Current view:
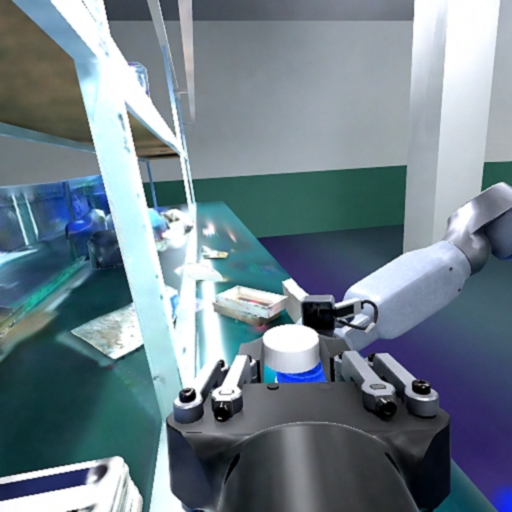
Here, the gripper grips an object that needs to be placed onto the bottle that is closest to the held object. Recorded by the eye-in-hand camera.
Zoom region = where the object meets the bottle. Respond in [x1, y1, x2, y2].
[200, 300, 330, 430]
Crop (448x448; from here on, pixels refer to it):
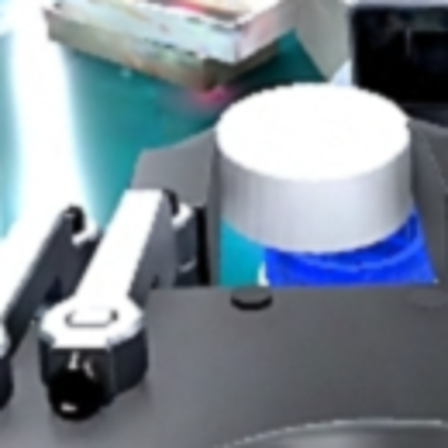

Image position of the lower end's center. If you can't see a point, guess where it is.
(315, 198)

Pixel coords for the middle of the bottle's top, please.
(347, 223)

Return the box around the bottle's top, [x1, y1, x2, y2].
[267, 180, 429, 271]

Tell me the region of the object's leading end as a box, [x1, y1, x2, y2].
[218, 151, 414, 254]

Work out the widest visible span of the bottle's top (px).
162 px

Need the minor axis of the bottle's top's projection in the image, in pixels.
90 px

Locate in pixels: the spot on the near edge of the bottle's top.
(350, 271)

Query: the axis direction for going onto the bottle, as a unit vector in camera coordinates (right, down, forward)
[0.06, 0.97, 0.25]

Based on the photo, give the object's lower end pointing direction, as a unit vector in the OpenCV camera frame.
[0.06, 0.97, 0.23]

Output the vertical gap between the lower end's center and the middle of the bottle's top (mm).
4.2 mm

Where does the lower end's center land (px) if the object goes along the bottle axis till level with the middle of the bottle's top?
(316, 218)

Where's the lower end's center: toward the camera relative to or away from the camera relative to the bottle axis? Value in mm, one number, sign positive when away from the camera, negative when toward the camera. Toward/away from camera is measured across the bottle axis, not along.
1.6

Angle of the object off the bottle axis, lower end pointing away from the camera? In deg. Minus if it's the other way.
-0.8

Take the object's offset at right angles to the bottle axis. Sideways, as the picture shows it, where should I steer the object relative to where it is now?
Further right

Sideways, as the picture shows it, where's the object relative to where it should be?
Too far left
